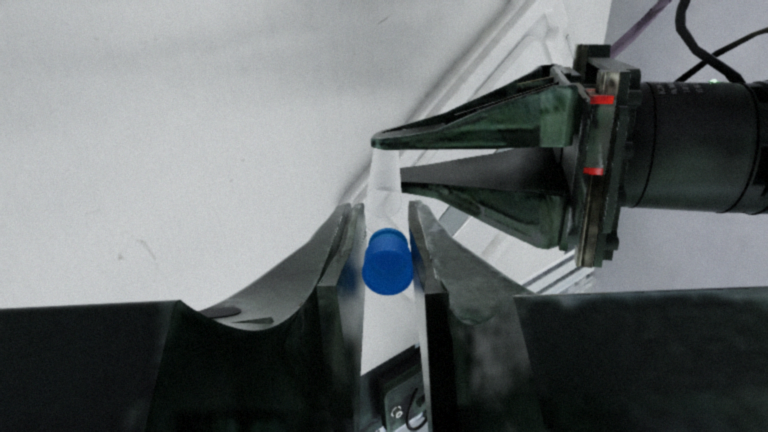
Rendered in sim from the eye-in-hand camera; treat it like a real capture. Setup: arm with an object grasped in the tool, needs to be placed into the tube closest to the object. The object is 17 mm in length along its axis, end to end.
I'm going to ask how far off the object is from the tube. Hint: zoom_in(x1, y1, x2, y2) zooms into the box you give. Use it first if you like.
zoom_in(300, 130, 450, 280)
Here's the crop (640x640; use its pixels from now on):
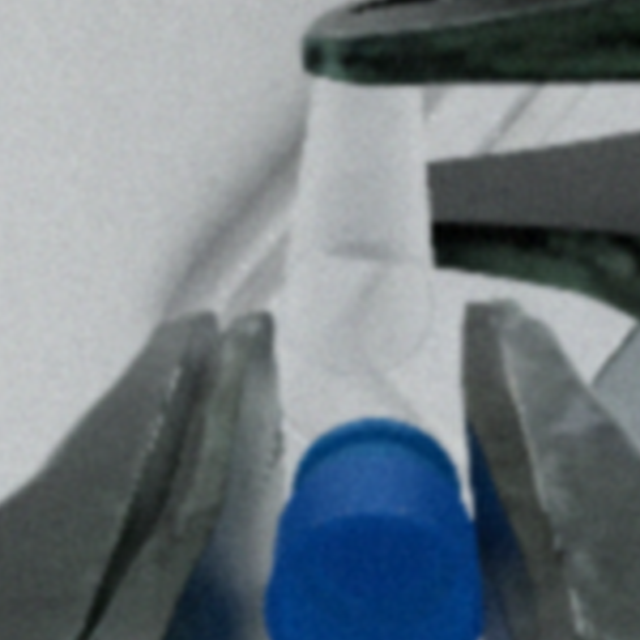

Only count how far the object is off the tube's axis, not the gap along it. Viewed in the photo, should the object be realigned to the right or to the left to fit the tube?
Left

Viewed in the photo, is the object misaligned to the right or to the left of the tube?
Right

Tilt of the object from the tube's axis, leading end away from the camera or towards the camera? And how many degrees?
2° towards

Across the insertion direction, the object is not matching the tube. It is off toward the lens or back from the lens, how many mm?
Back from the lens, 2.0 mm.

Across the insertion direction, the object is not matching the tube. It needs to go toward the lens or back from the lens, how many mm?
Toward the lens, 2.0 mm.

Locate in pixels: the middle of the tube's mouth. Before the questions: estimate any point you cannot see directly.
(358, 306)

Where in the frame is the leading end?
(376, 485)

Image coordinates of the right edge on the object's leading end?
(460, 487)

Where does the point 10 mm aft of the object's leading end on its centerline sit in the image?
(375, 557)

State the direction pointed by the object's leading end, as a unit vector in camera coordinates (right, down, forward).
[0.01, -0.39, 0.92]

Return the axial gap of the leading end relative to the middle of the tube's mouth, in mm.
28.7

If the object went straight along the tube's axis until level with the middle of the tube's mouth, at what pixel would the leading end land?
(378, 331)
